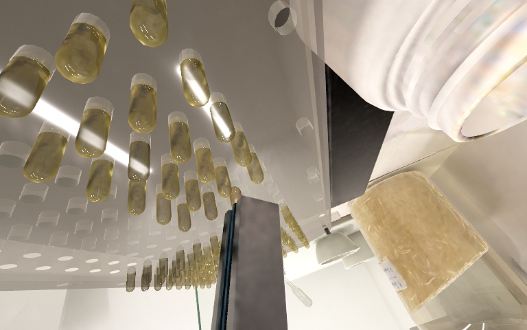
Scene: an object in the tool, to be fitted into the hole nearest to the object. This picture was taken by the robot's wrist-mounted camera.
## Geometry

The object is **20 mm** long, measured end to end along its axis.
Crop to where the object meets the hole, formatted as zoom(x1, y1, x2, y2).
zoom(190, 140, 290, 240)
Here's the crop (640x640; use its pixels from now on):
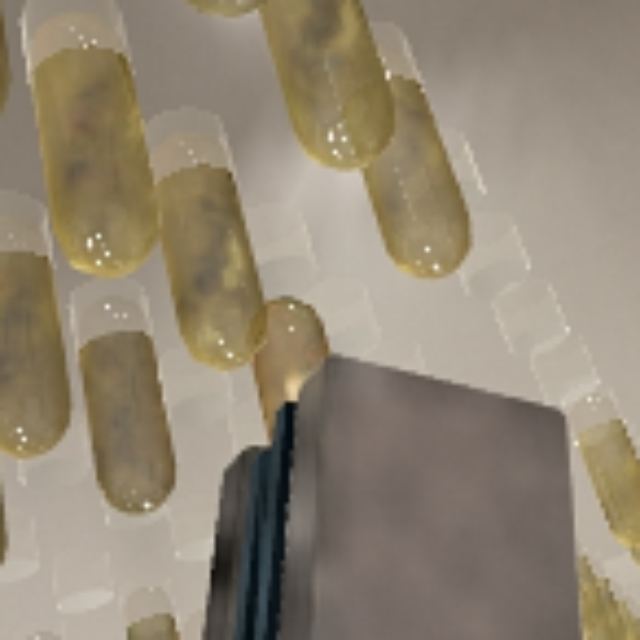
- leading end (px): (277, 301)
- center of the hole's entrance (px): (280, 277)
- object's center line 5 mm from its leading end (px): (291, 359)
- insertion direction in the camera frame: [-0.30, -0.78, 0.55]
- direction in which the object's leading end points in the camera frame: [-0.29, -0.83, 0.48]
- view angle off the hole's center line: 59°
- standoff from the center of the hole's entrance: 4.4 mm
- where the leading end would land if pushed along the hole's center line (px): (265, 255)
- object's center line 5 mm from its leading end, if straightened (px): (291, 356)
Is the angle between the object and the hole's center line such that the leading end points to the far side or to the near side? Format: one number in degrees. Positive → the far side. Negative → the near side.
-5
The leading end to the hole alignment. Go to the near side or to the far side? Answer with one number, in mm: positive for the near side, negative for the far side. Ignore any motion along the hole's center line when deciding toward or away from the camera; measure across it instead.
-3.9
